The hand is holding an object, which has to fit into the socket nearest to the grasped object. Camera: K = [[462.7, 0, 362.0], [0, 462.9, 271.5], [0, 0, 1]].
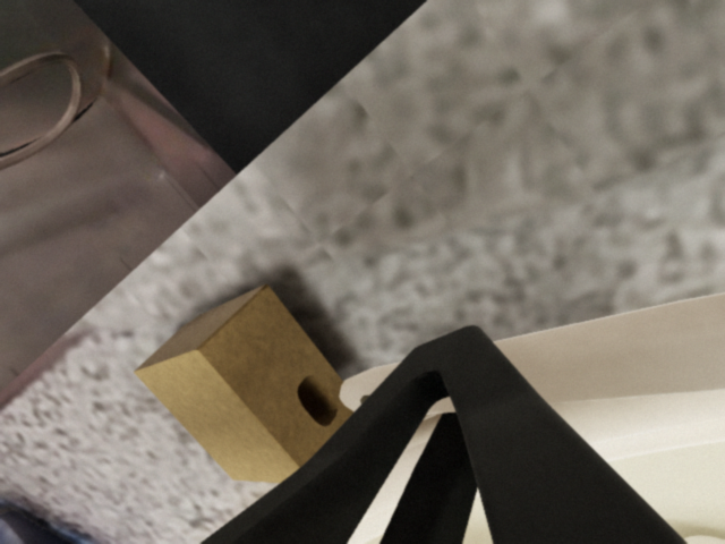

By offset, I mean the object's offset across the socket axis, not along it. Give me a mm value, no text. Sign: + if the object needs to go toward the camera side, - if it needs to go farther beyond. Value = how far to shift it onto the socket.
-4.9
